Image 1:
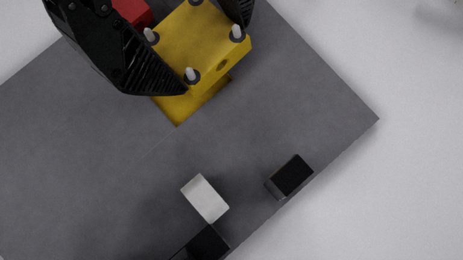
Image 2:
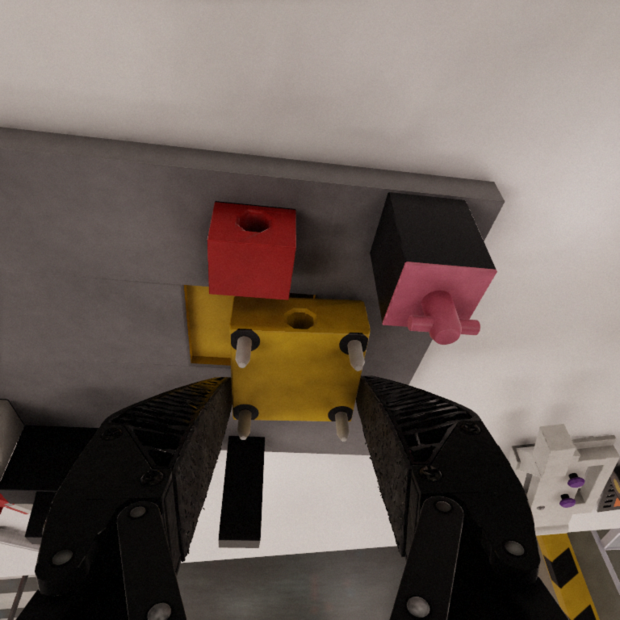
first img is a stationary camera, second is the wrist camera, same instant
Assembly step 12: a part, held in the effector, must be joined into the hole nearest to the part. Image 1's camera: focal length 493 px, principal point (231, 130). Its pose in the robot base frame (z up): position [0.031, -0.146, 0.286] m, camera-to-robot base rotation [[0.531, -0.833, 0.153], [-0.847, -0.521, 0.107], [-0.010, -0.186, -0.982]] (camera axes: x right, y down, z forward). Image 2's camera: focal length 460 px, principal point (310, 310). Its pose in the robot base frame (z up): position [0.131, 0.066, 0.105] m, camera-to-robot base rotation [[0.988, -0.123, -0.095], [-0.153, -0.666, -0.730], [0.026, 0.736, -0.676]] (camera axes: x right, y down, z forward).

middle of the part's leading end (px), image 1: (199, 51)
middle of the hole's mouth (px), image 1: (180, 75)
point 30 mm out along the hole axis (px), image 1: (174, 59)
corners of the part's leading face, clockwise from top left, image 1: (149, 53), (202, 5), (251, 49), (197, 100)
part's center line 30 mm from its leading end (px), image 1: (190, 27)
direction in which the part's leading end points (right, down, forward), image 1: [0.12, 0.30, 0.95]
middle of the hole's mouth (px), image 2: (248, 333)
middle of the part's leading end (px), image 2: (295, 344)
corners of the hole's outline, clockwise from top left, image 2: (181, 285), (317, 295), (301, 372), (189, 366)
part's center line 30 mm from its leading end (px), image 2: (297, 405)
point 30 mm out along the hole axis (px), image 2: (242, 400)
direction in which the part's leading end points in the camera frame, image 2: [-0.04, -0.62, 0.79]
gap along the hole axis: 5.4 mm
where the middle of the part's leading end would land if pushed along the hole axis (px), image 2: (295, 333)
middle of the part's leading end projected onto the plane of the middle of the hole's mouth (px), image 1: (200, 54)
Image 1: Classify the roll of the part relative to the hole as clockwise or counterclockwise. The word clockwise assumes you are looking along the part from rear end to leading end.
counterclockwise
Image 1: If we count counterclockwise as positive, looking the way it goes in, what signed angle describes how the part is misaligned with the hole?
3°
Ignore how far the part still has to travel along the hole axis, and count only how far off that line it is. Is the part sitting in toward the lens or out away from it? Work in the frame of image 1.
out
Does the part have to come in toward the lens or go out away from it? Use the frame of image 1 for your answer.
in
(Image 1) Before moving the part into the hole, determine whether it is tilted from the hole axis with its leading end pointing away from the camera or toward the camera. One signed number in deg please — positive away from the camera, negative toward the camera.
-8
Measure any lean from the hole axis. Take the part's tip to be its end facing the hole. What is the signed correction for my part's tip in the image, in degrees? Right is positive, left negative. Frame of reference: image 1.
-4°
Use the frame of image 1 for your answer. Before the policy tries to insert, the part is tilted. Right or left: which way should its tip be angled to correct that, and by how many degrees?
Left, 4 degrees
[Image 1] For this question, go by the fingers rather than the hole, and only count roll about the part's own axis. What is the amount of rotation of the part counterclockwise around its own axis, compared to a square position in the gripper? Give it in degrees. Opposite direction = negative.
-4
